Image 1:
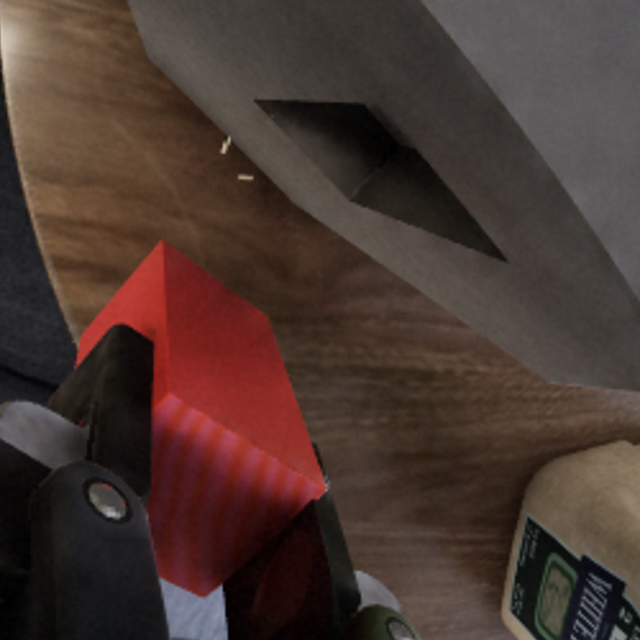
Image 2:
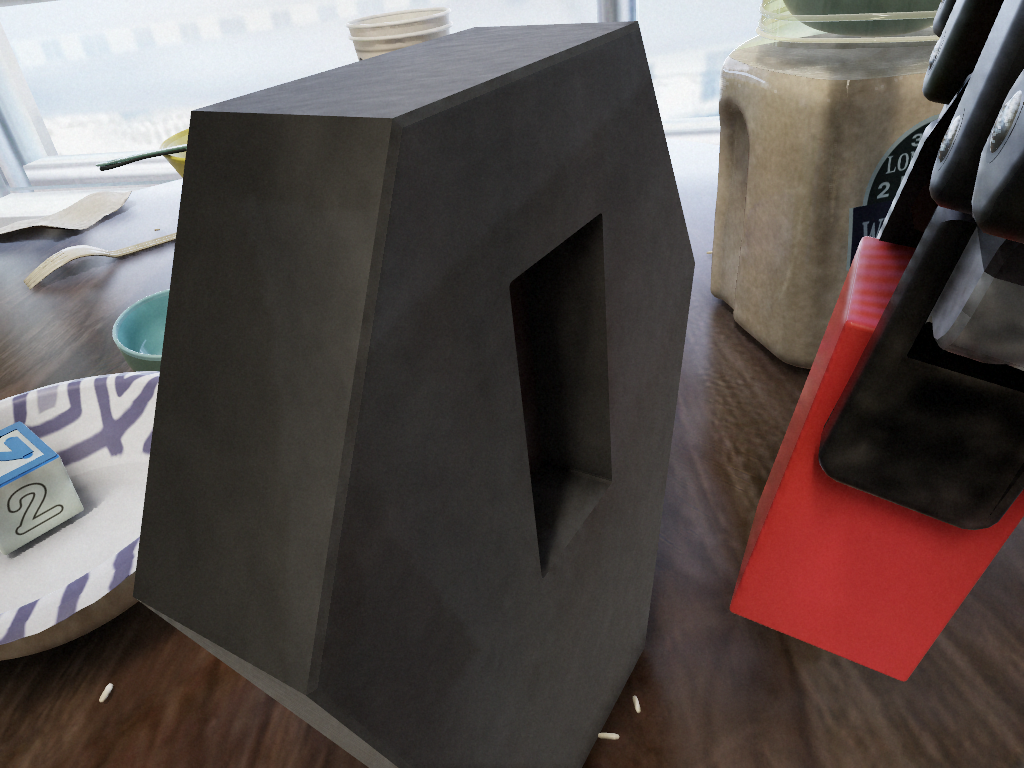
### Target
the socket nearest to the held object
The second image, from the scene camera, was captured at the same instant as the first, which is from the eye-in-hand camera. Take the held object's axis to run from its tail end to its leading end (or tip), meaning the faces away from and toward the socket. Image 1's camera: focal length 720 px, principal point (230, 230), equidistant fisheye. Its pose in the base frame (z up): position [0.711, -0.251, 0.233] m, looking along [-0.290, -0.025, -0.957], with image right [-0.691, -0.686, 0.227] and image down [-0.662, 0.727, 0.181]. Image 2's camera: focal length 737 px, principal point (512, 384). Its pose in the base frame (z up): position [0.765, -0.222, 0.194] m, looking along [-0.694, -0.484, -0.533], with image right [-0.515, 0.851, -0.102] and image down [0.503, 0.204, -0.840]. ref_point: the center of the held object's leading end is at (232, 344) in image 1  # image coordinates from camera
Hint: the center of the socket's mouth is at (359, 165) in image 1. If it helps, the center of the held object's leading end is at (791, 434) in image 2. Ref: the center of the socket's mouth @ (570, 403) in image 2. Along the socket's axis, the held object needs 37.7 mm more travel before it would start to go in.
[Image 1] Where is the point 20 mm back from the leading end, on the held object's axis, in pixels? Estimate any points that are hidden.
(161, 420)
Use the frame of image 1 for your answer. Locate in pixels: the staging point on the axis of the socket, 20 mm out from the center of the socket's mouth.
(281, 250)
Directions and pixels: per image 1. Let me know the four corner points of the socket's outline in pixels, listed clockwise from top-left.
(251, 99), (377, 104), (511, 264), (349, 201)
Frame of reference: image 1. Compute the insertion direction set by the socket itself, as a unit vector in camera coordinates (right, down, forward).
[0.69, -0.73, 0.03]
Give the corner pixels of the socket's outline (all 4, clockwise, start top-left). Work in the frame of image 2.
(508, 283), (602, 210), (612, 482), (542, 580)
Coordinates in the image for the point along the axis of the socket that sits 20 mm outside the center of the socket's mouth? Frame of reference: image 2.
(675, 428)
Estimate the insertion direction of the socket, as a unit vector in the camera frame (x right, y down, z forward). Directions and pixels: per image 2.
[-0.85, -0.20, 0.48]
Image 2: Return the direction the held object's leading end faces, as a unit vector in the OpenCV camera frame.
[-0.90, -0.31, 0.30]
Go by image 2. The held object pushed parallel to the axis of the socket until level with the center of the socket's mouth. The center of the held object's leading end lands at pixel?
(583, 386)
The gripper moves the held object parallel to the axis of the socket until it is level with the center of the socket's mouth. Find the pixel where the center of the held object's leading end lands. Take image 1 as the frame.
(379, 186)
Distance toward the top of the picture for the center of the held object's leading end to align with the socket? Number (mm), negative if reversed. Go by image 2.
-3.5
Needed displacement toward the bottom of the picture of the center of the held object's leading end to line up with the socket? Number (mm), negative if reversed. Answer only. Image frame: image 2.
+3.5
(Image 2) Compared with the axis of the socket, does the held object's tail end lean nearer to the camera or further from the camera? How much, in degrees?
Further, 11 deg
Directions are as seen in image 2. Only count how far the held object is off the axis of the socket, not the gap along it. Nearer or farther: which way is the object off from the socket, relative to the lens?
Farther
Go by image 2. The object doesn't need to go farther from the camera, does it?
No, it doesn't.
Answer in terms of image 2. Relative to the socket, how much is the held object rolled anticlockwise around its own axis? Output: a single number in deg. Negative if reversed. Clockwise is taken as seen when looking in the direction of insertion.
0
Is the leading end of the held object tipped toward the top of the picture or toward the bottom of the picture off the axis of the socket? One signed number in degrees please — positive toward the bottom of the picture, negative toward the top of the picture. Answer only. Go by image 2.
-5
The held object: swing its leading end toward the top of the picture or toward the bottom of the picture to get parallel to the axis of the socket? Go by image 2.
Down
